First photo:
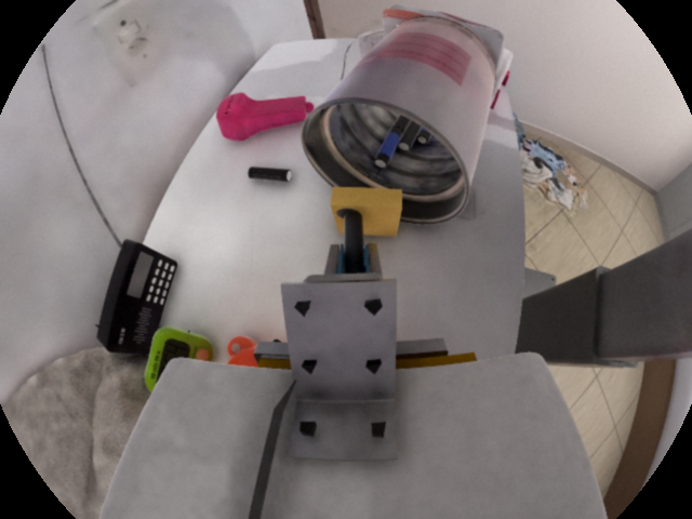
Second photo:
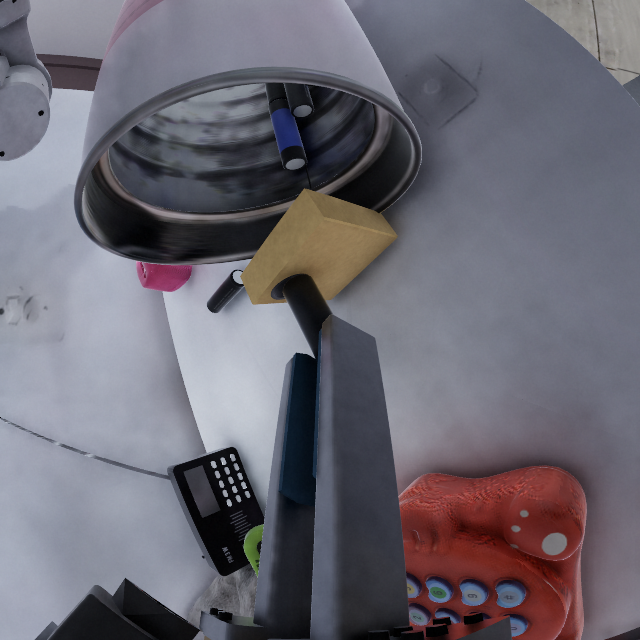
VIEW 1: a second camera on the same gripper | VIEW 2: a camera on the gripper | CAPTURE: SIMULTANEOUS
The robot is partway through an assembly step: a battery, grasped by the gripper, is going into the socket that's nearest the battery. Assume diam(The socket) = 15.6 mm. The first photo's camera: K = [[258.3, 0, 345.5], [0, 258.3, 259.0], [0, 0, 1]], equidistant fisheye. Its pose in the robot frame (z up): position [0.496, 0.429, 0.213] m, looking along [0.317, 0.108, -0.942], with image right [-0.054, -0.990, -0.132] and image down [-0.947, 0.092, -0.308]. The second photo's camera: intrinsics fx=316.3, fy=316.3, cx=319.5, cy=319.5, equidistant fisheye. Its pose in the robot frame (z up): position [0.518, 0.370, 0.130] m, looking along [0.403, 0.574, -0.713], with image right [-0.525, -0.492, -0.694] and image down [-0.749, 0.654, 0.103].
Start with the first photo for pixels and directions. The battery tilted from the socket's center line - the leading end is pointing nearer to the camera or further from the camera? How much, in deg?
further, 8 degrees

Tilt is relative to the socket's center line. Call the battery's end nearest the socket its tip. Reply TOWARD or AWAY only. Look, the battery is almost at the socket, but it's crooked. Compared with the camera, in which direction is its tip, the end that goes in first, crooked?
AWAY

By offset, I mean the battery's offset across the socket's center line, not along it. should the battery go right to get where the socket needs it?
no

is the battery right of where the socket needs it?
yes

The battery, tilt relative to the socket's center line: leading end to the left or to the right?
left

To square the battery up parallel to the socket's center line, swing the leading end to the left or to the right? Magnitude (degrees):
right, 5 degrees
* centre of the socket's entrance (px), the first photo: (348, 214)
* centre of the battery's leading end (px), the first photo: (353, 215)
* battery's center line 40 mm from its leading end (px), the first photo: (354, 263)
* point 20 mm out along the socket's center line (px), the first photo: (346, 238)
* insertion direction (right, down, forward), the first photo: [0.09, -0.95, 0.30]
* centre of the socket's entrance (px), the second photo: (290, 287)
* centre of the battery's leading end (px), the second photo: (296, 283)
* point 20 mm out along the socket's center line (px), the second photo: (310, 326)
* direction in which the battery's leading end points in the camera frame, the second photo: [-0.42, -0.78, 0.46]
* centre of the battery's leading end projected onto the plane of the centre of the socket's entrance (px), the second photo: (295, 282)
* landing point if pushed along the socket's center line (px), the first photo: (353, 214)
